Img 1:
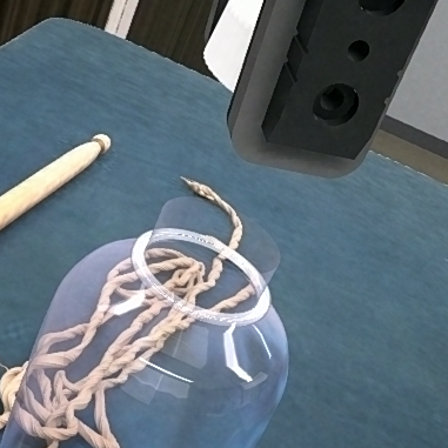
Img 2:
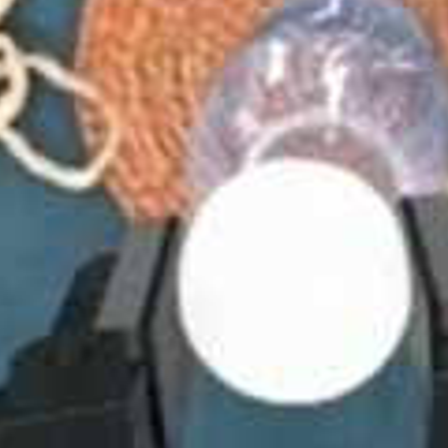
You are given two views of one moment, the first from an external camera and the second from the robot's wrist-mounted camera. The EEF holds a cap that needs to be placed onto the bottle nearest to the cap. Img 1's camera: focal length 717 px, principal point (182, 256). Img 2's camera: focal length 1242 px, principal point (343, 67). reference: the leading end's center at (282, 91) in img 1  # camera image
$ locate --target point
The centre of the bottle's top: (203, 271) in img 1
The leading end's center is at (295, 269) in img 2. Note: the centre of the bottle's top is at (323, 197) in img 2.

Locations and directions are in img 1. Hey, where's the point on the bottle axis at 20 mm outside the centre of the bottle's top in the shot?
(243, 189)
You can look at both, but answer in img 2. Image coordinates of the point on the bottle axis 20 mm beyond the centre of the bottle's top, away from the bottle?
(319, 228)
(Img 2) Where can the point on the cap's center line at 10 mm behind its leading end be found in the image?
(294, 289)
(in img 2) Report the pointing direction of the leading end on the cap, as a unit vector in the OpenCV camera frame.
[-0.03, -0.10, 0.99]
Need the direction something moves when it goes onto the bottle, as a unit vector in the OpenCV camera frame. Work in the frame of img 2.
[0.02, -0.13, 0.99]
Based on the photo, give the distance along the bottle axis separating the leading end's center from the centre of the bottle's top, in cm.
3.9 cm
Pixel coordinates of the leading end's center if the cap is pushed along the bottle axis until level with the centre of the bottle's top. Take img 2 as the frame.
(308, 201)
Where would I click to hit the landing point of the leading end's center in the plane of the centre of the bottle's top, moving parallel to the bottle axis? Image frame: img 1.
(199, 263)
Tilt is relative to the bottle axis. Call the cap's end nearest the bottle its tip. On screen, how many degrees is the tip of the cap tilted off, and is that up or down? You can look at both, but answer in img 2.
2°, down
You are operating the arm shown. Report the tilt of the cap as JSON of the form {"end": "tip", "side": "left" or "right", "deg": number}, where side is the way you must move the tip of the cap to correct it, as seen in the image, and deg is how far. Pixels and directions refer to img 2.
{"end": "tip", "side": "right", "deg": 3}
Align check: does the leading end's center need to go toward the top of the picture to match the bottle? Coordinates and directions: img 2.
Yes
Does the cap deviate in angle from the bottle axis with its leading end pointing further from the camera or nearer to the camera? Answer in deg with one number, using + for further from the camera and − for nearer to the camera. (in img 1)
2
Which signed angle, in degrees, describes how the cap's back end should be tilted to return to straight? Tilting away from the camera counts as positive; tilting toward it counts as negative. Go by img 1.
+2°
